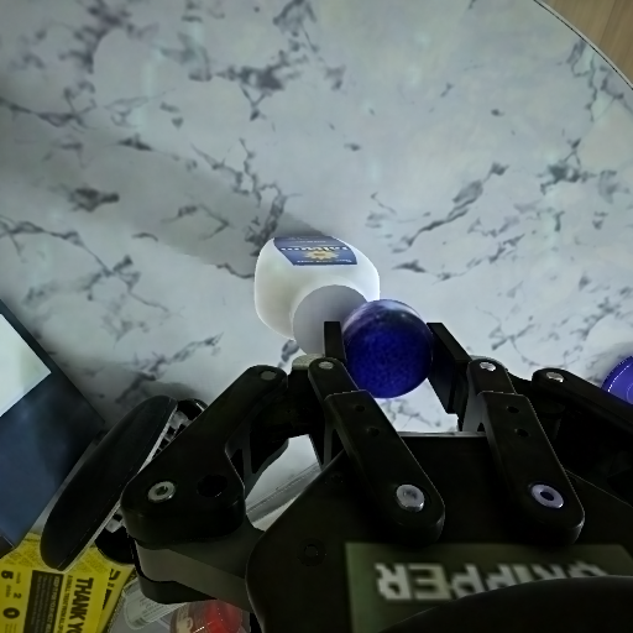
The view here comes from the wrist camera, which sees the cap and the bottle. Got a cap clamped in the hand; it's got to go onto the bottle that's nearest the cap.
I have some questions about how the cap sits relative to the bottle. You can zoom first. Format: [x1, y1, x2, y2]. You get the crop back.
[200, 200, 500, 500]
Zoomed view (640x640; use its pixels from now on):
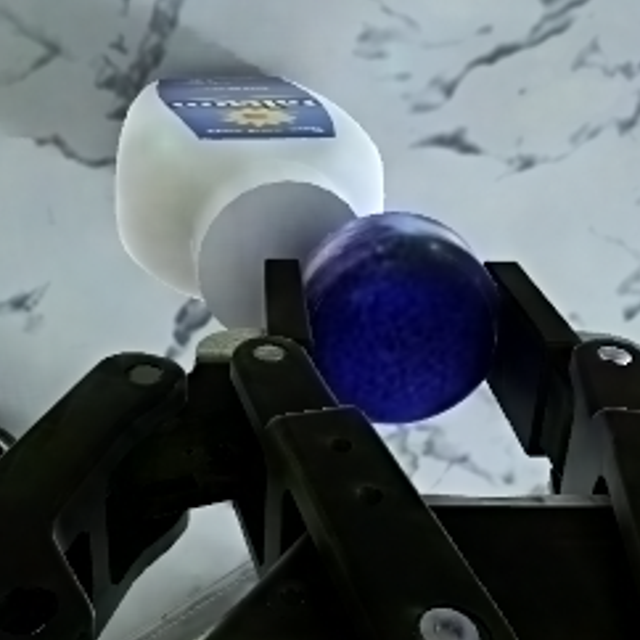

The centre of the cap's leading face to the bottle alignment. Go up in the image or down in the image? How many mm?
up, 6.3 mm

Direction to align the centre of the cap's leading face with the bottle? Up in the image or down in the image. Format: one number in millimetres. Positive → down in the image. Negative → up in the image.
-6.3

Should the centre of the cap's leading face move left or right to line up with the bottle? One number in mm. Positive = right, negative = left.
-20.0

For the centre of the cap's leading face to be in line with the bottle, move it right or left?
left

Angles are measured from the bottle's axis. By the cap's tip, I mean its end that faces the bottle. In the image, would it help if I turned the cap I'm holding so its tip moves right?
No

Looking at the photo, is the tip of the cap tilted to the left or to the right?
To the right.

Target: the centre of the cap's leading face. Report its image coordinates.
(387, 303)

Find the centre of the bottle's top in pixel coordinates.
(284, 265)

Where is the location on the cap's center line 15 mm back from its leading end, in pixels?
(400, 337)

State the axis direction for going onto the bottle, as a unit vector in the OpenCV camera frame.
[-0.13, -0.32, 0.94]

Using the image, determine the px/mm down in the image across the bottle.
4.5

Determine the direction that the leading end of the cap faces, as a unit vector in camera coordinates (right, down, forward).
[-0.02, -0.36, 0.93]

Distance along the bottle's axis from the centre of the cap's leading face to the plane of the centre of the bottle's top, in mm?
7.9 mm

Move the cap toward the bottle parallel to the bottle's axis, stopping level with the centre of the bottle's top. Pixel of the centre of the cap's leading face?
(376, 289)

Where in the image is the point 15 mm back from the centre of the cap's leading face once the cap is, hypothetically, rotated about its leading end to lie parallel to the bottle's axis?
(410, 334)

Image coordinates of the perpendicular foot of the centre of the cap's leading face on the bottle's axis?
(291, 279)
